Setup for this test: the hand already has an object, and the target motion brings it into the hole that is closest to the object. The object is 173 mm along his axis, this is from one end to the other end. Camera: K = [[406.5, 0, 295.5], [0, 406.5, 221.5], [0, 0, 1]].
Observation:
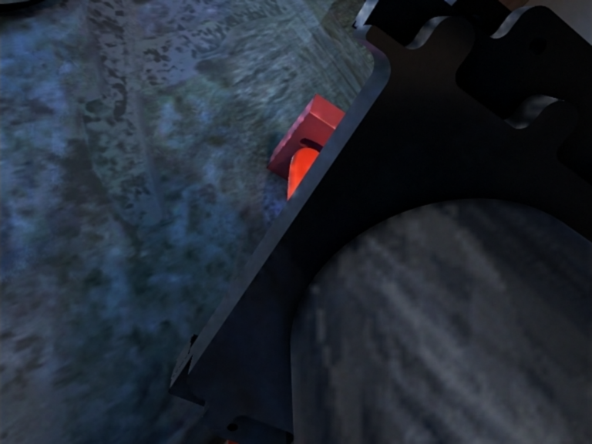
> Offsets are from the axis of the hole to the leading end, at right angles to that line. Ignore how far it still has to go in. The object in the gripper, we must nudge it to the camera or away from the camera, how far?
To the camera, 2.2 mm.

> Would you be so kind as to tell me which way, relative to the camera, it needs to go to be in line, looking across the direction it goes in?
Toward the camera

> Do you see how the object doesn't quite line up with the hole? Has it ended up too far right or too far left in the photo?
It's ended up too far left.

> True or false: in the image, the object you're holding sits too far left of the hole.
True

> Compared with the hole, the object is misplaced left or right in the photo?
Left

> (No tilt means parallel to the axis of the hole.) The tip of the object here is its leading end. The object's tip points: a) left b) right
a
